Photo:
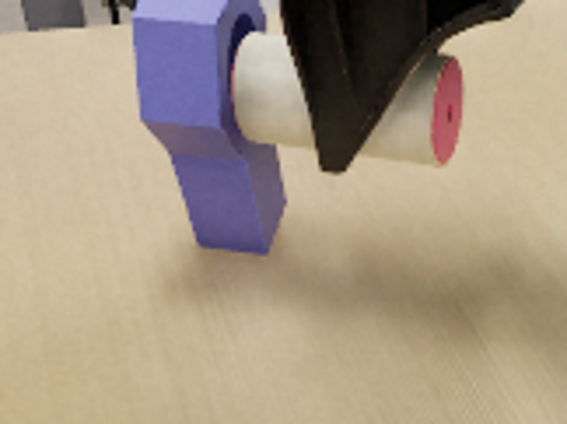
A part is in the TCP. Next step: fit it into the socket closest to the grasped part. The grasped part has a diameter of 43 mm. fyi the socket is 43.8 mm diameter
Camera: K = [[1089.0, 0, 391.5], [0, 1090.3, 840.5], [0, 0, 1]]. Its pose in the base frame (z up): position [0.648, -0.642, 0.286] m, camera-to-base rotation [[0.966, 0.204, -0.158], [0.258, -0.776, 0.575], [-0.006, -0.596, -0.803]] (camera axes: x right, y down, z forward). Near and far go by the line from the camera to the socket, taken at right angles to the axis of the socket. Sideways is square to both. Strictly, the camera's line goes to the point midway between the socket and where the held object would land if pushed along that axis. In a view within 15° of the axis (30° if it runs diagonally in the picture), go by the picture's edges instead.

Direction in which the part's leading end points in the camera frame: [-0.93, -0.27, 0.23]
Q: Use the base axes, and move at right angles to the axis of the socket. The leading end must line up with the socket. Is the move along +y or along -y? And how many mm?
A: Can't tell exactly from this view: somewhere between 4.0 mm -y and 10.0 mm +y. A closer look or another angle would help.
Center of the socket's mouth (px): (244, 70)
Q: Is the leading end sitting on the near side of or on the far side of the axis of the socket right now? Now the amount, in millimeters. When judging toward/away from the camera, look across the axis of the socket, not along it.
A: Hard to tell from this view: somewhere between 12.0 mm to the near side and 8.0 mm to the far side. A closer look or another angle would help.
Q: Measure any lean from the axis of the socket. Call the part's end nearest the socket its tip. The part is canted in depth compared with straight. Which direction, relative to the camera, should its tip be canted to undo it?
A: Toward the camera
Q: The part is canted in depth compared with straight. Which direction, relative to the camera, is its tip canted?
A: Away from the camera
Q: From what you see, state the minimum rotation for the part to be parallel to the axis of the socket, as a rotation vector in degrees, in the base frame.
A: [0, 1, 6]
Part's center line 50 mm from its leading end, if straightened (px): (351, 98)
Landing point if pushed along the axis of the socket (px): (245, 87)
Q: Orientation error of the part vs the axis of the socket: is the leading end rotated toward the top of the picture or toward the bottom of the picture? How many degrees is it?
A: Up, 1.0°
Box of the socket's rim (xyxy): [228, 12, 260, 125]
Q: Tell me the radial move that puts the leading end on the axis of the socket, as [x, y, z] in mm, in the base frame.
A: [0.0, 1.1, 6.7]
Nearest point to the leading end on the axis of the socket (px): (250, 70)
